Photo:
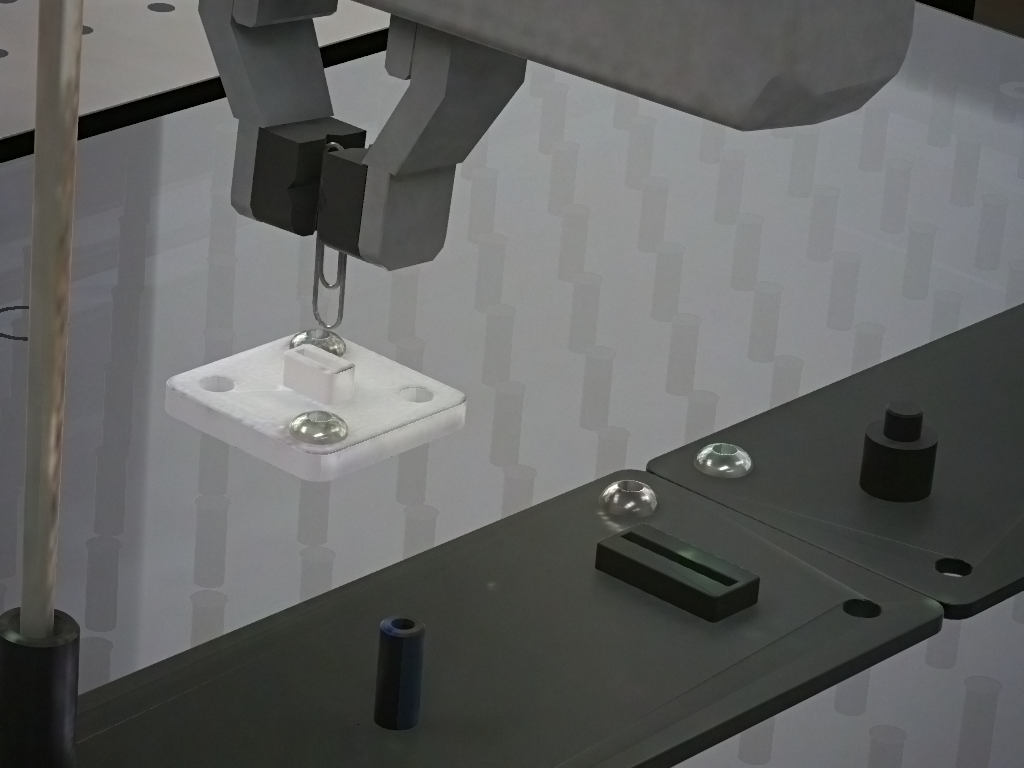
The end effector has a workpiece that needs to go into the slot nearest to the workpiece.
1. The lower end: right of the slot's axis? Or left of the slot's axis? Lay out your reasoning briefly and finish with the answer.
Lower end at (326, 329), slot at (319, 358)
Gap along the axis ≈ 5.6 mm
Pushed straight in, it lands at (324, 358)
Its miss has a component of 5.1 px right
Scale that way ≈ 5.68 px/mm
Offset = 5.1 / 5.68 = 0.9 mm
=> right
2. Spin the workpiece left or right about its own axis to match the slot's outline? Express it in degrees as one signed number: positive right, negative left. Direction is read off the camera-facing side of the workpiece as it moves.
+4
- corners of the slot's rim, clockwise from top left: (295, 351), (304, 348), (343, 365), (334, 369)
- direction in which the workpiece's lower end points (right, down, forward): [-0.08, 0.92, 0.38]
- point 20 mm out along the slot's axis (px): (325, 254)
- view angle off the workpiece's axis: 68 deg
